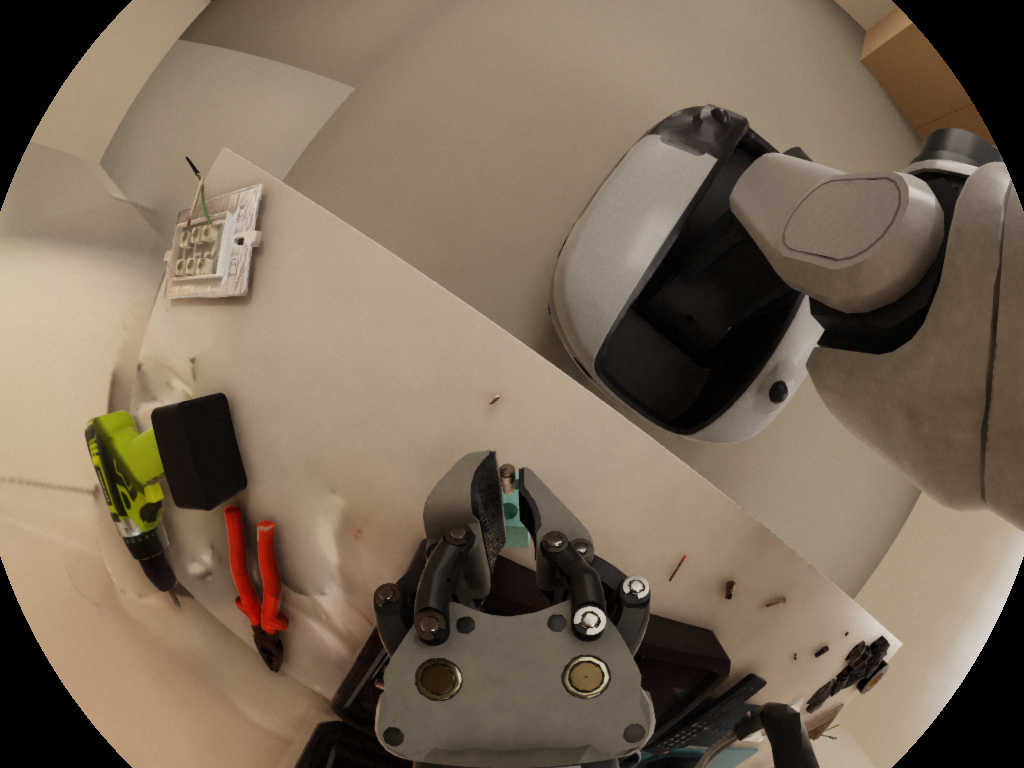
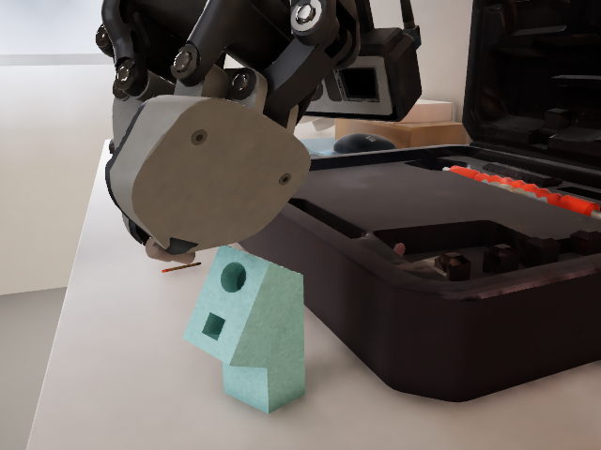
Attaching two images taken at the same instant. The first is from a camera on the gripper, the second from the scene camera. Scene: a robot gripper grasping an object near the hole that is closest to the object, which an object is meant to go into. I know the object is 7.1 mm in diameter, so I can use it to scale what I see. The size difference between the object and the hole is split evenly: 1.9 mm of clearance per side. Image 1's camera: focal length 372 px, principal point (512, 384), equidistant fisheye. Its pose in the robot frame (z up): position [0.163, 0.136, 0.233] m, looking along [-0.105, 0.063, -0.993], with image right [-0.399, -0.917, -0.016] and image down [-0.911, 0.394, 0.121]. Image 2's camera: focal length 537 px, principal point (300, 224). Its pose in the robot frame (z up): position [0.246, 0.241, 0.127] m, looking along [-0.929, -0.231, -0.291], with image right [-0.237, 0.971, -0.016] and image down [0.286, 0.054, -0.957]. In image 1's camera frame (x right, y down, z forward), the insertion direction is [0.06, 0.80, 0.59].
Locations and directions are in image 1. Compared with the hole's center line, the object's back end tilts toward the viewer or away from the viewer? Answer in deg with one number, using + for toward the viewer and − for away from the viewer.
-2

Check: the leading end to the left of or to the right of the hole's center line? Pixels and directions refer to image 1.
Right

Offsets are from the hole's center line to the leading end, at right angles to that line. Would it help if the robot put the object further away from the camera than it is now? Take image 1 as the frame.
Yes

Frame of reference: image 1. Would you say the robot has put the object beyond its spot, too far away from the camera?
No
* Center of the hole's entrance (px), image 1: (507, 511)
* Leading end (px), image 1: (508, 490)
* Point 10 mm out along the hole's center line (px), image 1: (506, 500)
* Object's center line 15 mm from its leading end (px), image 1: (507, 470)
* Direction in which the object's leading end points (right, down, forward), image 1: [0.05, 0.82, 0.57]
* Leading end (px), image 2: (190, 256)
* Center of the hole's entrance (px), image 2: (233, 277)
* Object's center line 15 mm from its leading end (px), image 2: (155, 246)
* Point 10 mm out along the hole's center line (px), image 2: (215, 272)
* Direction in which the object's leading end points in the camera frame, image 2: [0.51, 0.23, 0.83]
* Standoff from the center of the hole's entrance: 21.3 mm
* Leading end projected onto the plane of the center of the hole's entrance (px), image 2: (230, 268)
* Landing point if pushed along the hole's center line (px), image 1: (511, 515)

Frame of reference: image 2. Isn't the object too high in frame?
Yes

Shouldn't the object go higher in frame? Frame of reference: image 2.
No
